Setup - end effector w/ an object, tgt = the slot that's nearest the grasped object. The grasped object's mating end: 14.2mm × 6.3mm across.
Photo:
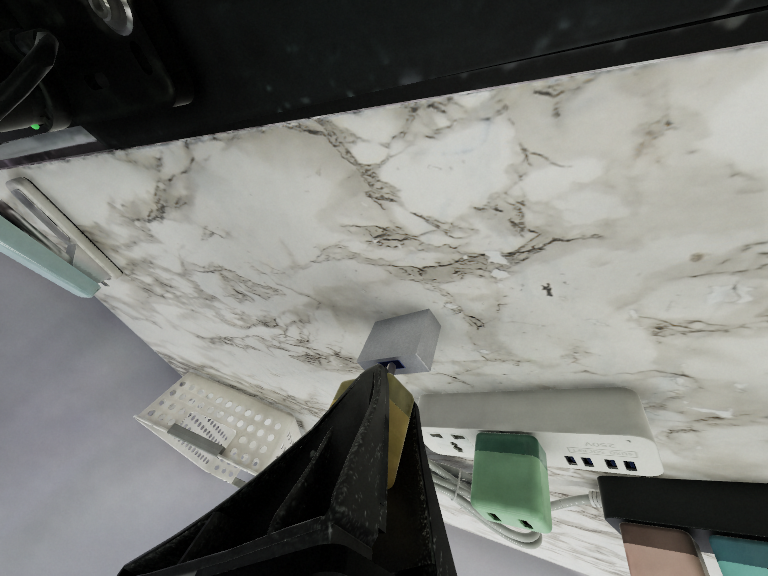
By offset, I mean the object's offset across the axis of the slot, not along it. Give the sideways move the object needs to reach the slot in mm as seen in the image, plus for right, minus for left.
+3 mm
